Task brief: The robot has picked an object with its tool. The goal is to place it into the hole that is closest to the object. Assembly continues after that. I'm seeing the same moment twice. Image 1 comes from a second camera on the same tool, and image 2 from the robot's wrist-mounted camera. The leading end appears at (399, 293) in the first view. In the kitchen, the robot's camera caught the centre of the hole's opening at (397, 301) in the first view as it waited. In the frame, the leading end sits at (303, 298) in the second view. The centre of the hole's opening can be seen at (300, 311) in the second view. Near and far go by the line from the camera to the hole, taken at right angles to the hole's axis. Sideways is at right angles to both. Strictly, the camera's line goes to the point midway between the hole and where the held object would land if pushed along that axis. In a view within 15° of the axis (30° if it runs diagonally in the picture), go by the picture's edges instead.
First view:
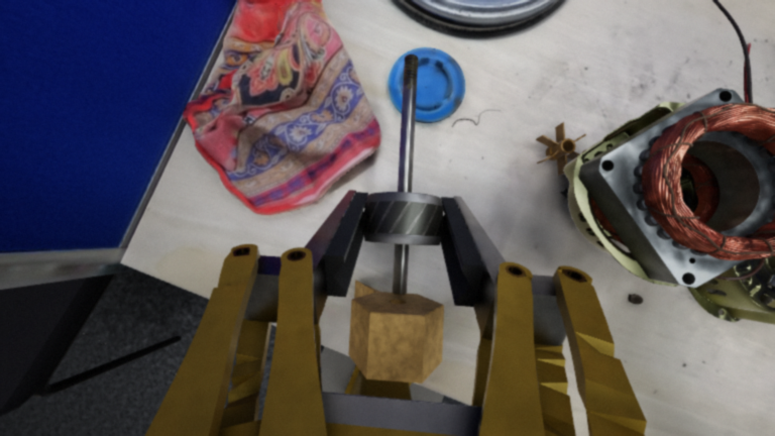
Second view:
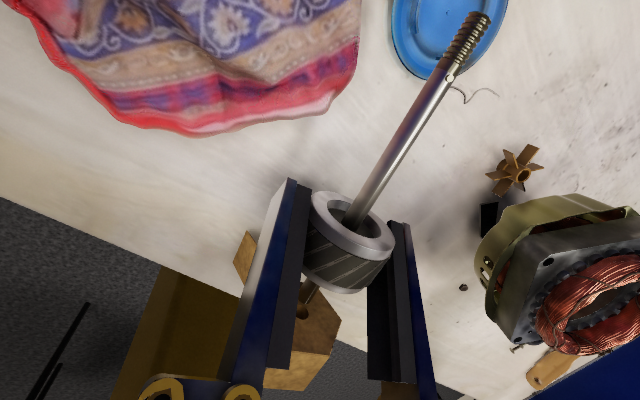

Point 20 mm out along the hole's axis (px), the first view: (399, 264)
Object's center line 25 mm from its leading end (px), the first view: (401, 249)
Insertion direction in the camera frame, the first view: [-0.05, 1.00, -0.06]
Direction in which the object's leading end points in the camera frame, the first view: [-0.05, 1.00, -0.06]
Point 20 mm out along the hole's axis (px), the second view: (317, 284)
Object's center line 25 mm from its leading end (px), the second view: (324, 264)
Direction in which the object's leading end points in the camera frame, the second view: [-0.45, 0.81, 0.38]
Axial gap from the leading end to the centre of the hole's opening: 2.9 mm
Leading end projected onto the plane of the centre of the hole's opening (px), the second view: (301, 301)
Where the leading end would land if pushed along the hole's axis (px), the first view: (399, 298)

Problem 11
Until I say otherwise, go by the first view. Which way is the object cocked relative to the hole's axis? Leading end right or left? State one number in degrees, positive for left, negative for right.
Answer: 0

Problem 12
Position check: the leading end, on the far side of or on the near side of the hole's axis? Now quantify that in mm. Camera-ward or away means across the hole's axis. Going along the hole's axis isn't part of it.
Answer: Far side, 6.4 mm

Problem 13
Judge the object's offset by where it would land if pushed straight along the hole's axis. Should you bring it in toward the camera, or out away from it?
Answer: In toward the camera

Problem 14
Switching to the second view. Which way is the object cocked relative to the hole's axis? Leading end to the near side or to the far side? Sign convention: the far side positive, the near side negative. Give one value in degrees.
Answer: 0
